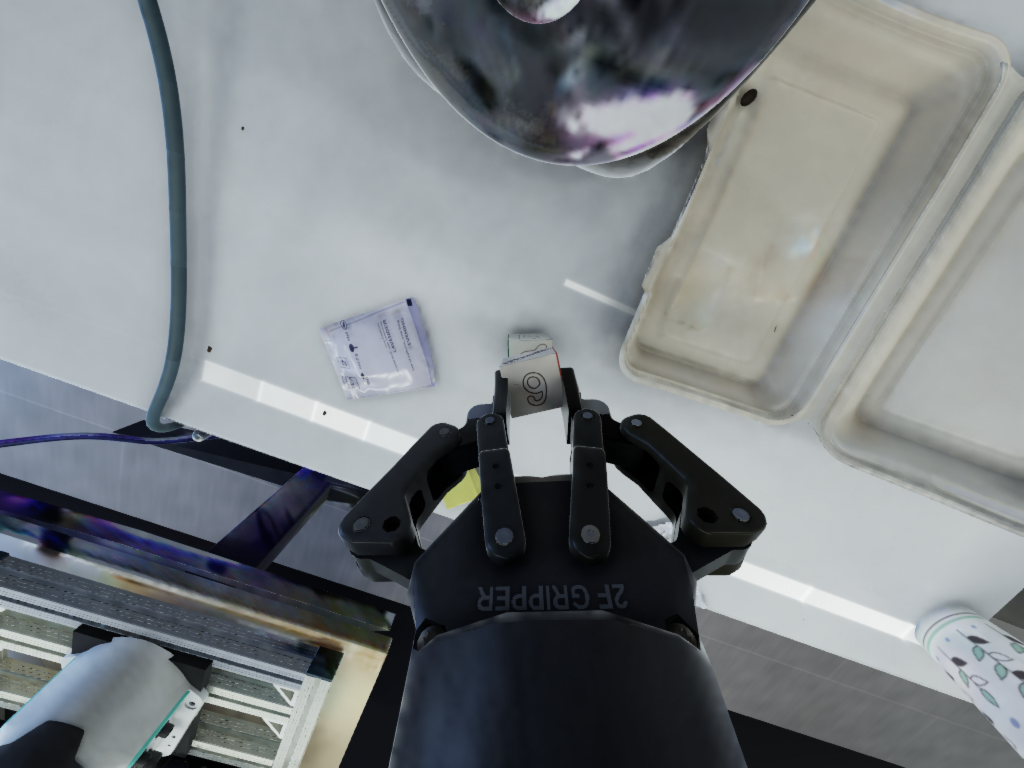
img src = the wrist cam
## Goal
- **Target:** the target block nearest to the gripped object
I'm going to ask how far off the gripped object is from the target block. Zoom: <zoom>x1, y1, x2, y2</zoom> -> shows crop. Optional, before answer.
<zoom>480, 310, 600, 430</zoom>
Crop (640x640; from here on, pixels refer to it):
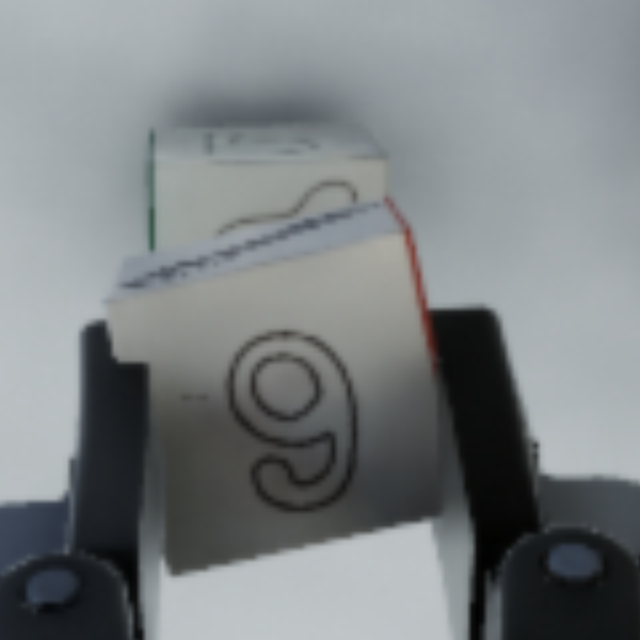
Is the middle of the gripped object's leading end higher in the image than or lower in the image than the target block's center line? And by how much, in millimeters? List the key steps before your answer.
Leading end at [281, 351], target block at [269, 272]
Gap along the axis ≈ 35.3 mm
Pushed straight on, it lands at [270, 278]
Its miss has a component of 5.5 px toward the bottom of the picture
Scale that way ≈ 7.45 px/mm
Offset = 5.5 / 7.45 = 0.7 mm
So: Lower, 0.7 mm
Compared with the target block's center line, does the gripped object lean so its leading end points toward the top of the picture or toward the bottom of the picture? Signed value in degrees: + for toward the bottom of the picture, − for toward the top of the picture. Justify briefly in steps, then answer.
Leading end at [281, 351]
20 mm back along its center line: [287, 385]
If it were straight, that would be at [289, 404]
The difference has a component of 18.6 px toward the top of the picture
At about 9.33 px/mm, that's 18.6 / 9.33 = 2.0 mm
Its back end leans asin(2.0 / 20) = 6° that way, so its leading end points toward the bottom of the picture
So: 6
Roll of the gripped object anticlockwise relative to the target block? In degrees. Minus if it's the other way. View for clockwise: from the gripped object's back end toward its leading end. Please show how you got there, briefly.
Across its leading end, its midline runs from [149, 382] to [415, 320]
Matched to the target block, that would run from [145, 354] to [418, 349]
So it's rolled about 12° anticlockwise
So: 12
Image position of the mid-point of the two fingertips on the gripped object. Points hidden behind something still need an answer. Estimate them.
[289, 383]
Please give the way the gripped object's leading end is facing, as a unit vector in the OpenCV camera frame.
[0.03, -0.20, 0.98]
